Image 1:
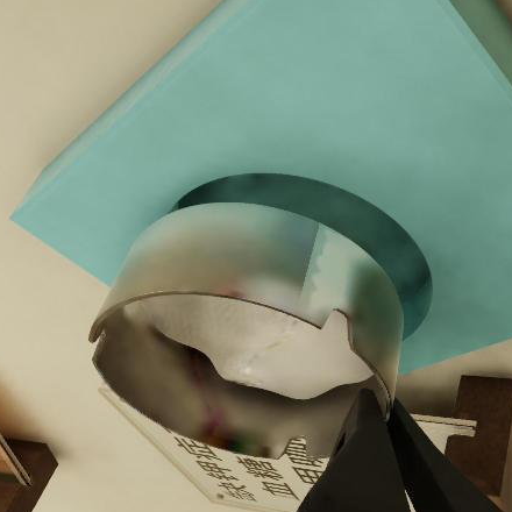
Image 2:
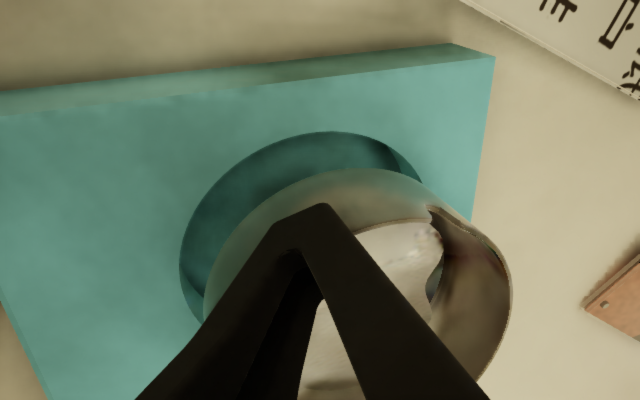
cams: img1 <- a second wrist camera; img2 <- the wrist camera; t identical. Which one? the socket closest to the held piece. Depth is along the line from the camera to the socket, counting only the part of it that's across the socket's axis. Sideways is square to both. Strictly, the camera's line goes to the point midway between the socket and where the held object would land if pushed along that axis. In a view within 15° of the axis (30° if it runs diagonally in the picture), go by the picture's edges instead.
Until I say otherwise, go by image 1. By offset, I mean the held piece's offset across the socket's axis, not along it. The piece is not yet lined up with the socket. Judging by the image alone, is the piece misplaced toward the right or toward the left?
Toward the left
